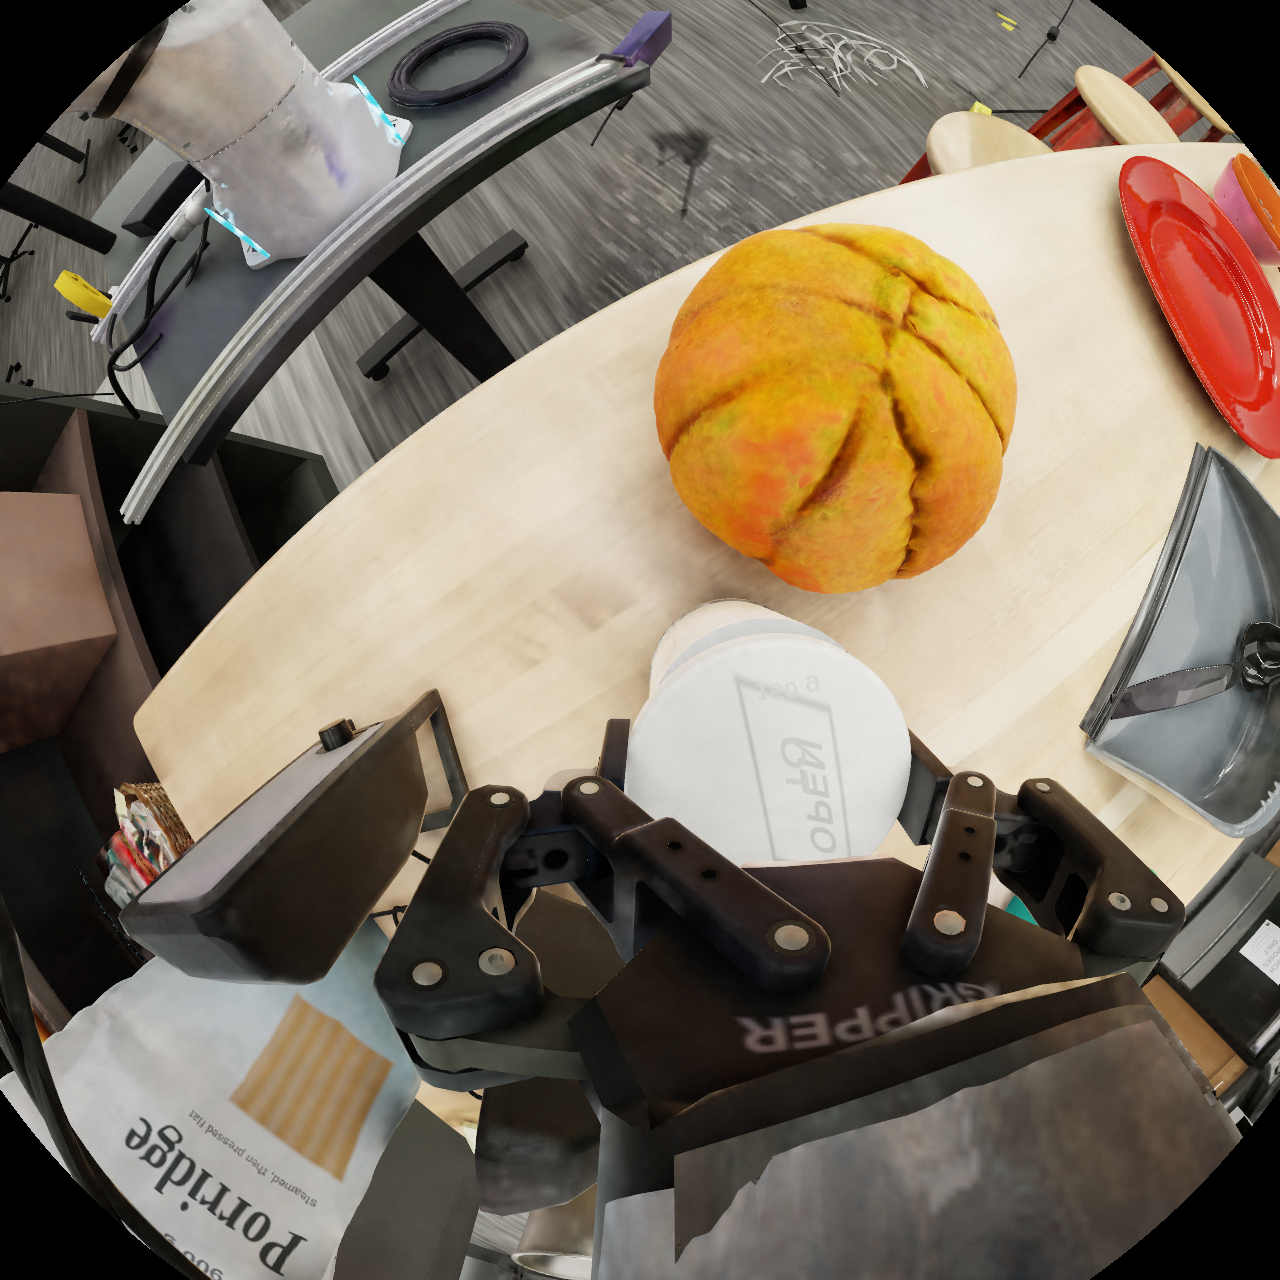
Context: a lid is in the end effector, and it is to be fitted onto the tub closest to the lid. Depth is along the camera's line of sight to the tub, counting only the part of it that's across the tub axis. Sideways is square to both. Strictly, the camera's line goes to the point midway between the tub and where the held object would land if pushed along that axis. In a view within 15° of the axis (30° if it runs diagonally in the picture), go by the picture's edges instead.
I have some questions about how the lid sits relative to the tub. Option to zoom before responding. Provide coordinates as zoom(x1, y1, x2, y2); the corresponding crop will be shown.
zoom(590, 490, 1010, 910)
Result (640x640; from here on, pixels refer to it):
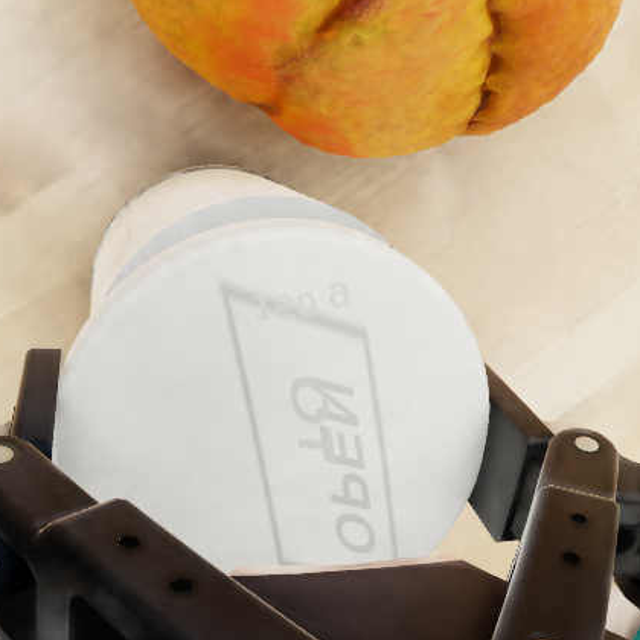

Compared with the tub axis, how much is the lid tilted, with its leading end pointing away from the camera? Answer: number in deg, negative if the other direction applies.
-3

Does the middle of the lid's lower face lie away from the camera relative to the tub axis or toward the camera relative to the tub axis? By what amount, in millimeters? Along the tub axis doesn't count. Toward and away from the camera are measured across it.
away, 2.9 mm

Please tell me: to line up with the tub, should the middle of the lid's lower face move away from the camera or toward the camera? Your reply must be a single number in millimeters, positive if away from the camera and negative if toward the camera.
-2.9
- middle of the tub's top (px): [266, 376]
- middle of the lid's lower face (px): [271, 434]
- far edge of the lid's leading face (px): [350, 585]
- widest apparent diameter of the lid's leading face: 432 px
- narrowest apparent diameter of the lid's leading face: 382 px
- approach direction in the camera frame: [0.05, -0.13, 0.99]
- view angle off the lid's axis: 27 degrees
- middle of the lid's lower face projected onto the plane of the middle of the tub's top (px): [254, 397]
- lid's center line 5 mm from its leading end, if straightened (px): [276, 445]
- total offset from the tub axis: 5.1 mm
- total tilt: 3 degrees
